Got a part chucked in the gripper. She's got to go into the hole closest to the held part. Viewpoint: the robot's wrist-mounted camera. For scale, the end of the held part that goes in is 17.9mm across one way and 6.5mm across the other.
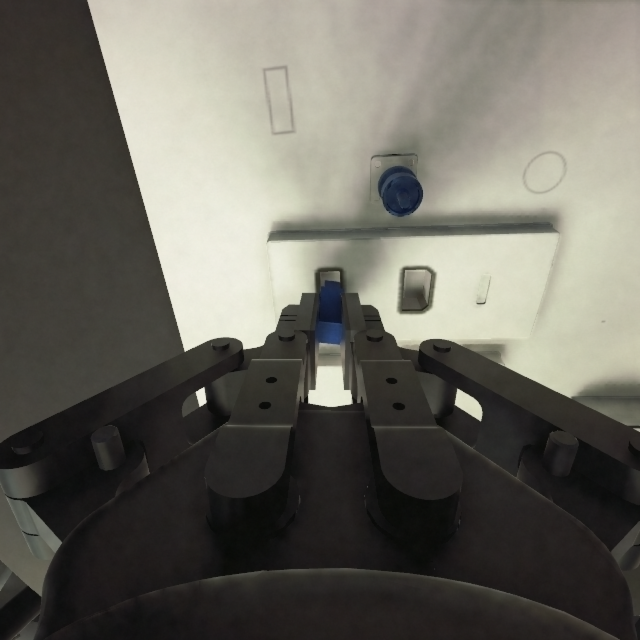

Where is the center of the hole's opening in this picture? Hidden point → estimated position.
(330, 292)
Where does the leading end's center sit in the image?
(330, 299)
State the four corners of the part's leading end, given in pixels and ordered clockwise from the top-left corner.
(324, 280), (339, 281), (335, 317), (321, 316)
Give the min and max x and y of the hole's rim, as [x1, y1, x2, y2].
[319, 271, 340, 312]
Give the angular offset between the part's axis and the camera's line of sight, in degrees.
29
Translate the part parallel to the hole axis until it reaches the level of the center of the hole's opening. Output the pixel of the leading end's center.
(330, 295)
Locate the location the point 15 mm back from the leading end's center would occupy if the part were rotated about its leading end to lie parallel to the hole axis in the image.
(330, 318)
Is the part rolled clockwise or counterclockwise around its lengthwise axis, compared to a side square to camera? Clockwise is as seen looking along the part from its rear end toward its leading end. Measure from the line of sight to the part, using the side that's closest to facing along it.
Clockwise
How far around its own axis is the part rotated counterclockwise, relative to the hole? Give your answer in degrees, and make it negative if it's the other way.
-6
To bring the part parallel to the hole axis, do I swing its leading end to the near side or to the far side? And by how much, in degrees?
1° to the near side
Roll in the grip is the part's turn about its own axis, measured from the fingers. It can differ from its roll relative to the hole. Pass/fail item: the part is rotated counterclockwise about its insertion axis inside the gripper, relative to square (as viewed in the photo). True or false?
False
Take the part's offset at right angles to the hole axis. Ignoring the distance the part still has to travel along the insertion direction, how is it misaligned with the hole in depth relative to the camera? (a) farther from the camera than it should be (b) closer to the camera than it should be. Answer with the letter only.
a
